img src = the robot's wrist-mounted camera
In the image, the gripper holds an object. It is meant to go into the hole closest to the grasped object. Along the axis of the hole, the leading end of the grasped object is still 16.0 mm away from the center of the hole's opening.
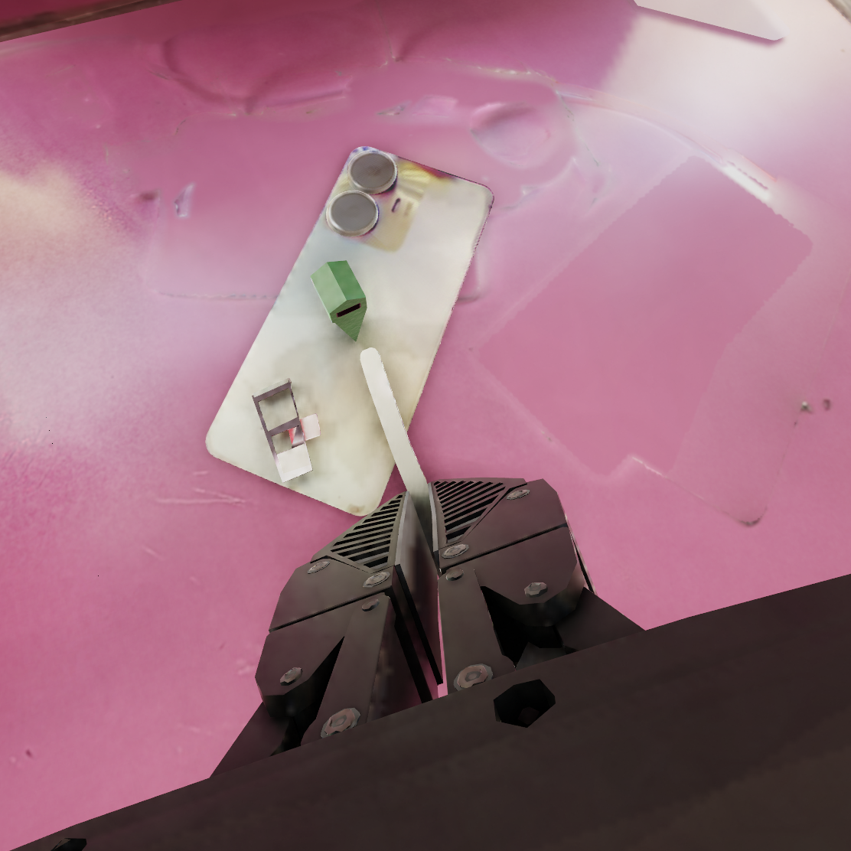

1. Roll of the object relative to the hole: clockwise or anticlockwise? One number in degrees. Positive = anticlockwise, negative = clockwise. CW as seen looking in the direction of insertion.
15
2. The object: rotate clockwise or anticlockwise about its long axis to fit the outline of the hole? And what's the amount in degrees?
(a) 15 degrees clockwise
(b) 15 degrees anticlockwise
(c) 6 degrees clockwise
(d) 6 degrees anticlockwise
a
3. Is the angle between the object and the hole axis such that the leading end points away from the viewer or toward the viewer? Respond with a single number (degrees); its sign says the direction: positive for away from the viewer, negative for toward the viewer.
-5
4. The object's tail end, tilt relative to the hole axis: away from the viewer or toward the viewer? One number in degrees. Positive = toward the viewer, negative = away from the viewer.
-5
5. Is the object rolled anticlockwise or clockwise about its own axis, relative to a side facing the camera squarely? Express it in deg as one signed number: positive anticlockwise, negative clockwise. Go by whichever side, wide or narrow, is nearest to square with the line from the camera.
11
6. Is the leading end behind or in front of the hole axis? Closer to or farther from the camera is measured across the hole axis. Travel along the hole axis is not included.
Behind
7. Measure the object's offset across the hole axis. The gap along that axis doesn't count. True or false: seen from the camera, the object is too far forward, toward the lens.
False
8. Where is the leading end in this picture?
(367, 349)
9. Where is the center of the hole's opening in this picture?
(348, 310)
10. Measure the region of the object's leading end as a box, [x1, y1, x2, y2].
[358, 346, 375, 352]
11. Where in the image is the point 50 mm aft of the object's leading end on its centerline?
(415, 482)
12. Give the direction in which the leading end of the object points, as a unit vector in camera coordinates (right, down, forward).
[-0.34, -0.92, 0.18]
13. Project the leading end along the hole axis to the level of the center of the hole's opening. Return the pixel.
(348, 313)
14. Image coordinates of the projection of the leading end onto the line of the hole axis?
(367, 346)
